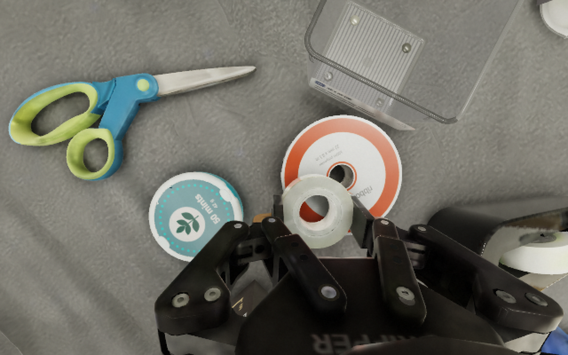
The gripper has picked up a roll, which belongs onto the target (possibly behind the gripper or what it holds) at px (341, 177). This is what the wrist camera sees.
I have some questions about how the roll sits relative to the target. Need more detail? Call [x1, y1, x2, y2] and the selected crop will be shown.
[170, 0, 490, 320]
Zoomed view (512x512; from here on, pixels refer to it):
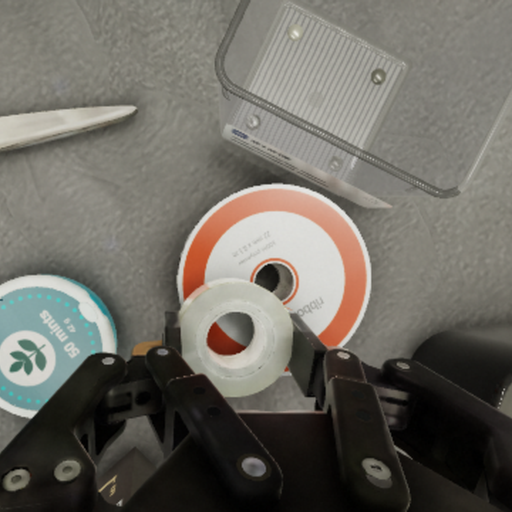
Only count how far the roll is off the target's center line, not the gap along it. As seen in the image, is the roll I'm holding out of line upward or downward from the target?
downward
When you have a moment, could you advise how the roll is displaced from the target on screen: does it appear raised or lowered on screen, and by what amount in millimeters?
Lowered, 22.6 mm
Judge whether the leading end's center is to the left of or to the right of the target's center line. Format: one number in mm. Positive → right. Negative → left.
-22.7
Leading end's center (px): [231, 328]
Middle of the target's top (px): [274, 283]
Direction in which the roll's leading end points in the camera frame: [-0.04, -0.11, 0.99]
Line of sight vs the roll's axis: 17°
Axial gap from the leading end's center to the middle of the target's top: 4.9 mm
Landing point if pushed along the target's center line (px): [230, 326]
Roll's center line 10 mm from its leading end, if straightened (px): [235, 333]
